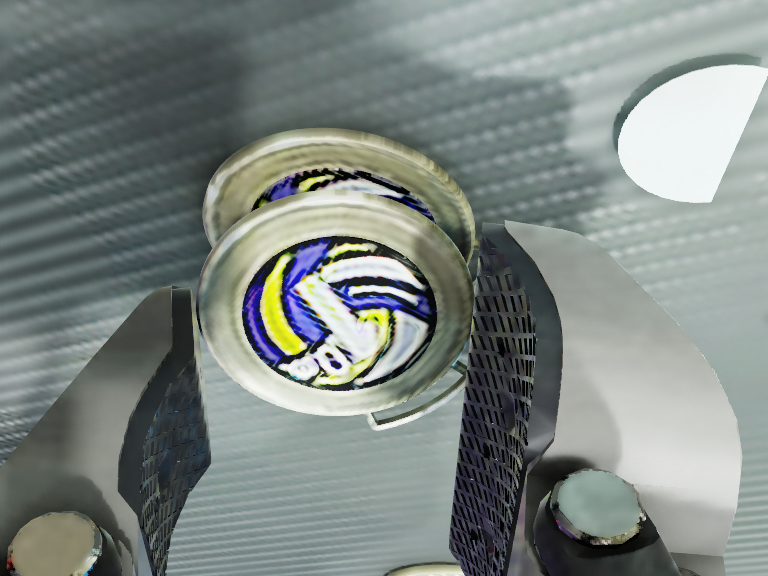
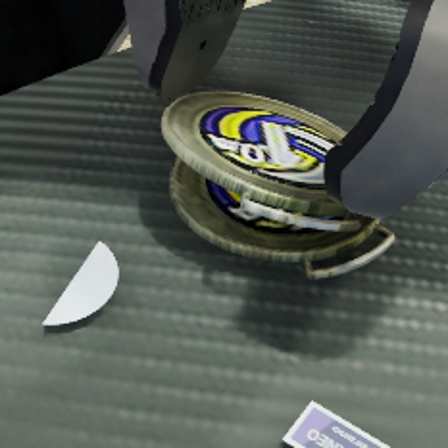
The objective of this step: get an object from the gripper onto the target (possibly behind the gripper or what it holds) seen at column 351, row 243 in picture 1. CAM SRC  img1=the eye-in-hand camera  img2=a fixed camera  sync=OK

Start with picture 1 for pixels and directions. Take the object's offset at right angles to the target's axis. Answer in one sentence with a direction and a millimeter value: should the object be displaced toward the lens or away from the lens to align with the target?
It should be displaced 5 mm toward the lens.

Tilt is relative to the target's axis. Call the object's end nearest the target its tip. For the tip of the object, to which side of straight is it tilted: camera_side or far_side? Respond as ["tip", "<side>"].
["tip", "far_side"]

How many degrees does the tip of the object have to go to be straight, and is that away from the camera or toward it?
17°, toward the camera

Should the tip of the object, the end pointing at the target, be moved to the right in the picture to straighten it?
Yes

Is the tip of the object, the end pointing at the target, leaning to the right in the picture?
No
